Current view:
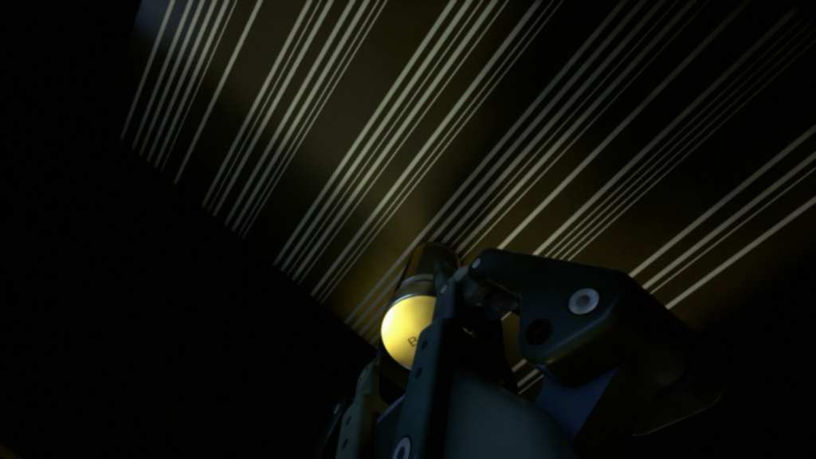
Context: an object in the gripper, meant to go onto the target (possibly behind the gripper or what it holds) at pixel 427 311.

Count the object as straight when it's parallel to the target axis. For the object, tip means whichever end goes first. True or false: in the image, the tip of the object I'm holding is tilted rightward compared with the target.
False
